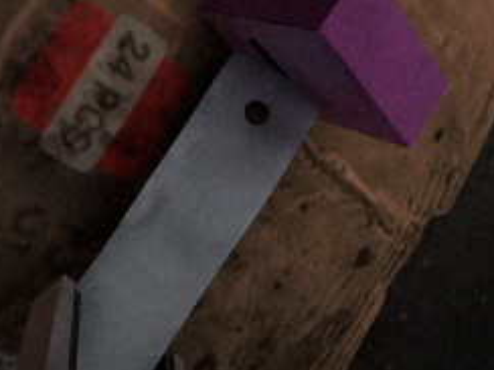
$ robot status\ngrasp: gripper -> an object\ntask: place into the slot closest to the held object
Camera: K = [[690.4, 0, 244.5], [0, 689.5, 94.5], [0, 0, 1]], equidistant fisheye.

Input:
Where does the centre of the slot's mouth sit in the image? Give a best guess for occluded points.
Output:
[282, 74]
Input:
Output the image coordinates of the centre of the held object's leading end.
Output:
[283, 75]
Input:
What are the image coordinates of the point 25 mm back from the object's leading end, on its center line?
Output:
[239, 140]
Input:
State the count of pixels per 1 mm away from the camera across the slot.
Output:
0.9
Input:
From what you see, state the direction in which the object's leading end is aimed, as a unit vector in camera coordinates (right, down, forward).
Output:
[0.53, -0.78, 0.33]
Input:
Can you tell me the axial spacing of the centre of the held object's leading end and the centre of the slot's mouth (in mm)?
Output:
1.0
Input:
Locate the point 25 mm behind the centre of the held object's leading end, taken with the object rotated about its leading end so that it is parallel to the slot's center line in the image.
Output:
[237, 141]
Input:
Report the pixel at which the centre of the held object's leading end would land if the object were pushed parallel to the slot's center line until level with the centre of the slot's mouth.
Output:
[284, 73]
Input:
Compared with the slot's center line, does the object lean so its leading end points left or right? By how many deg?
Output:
1.2° left
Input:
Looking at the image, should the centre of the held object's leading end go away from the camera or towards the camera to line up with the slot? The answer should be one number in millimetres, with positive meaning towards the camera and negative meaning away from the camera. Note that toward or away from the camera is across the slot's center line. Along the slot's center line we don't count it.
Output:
-2.4
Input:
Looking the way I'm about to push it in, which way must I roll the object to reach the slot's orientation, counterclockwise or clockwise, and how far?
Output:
Clockwise, 33.2°.
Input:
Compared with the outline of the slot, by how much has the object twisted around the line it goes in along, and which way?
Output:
Anticlockwise, 33.2°.
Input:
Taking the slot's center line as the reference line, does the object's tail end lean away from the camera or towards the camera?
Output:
Towards
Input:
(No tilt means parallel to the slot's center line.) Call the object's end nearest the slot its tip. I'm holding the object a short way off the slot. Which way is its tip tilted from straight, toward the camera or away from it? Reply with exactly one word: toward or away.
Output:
away
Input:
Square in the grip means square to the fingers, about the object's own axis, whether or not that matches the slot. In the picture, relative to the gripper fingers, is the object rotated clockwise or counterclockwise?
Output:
It's rotated counterclockwise.
